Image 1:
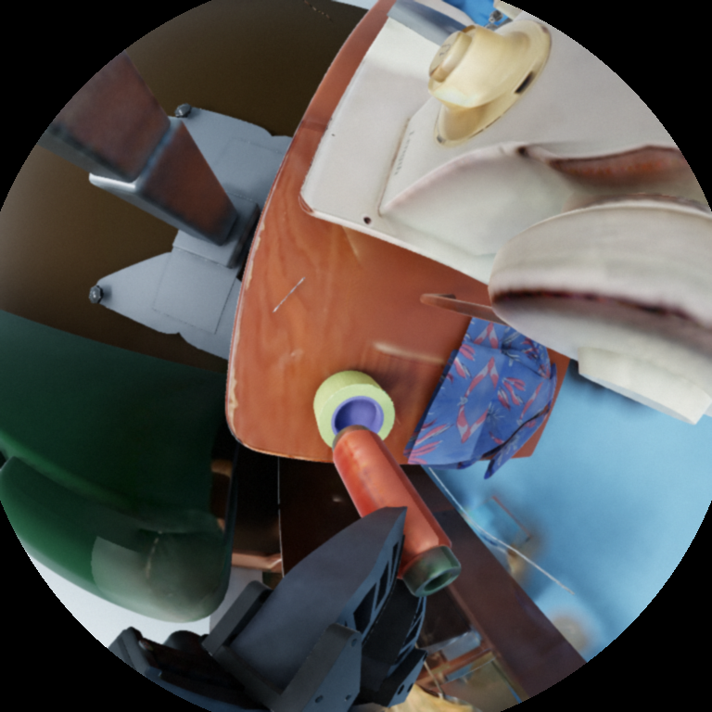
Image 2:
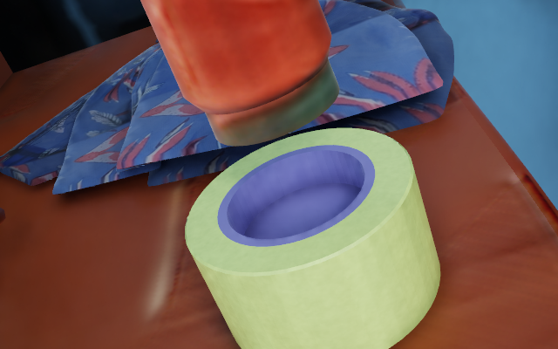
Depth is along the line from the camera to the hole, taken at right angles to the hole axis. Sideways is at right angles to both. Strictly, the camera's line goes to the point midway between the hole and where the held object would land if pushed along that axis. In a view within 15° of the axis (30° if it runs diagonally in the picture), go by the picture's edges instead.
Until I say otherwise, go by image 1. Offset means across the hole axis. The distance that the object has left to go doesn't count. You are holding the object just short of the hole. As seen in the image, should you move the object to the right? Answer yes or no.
Yes
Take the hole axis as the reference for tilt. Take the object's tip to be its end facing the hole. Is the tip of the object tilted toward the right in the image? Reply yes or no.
no
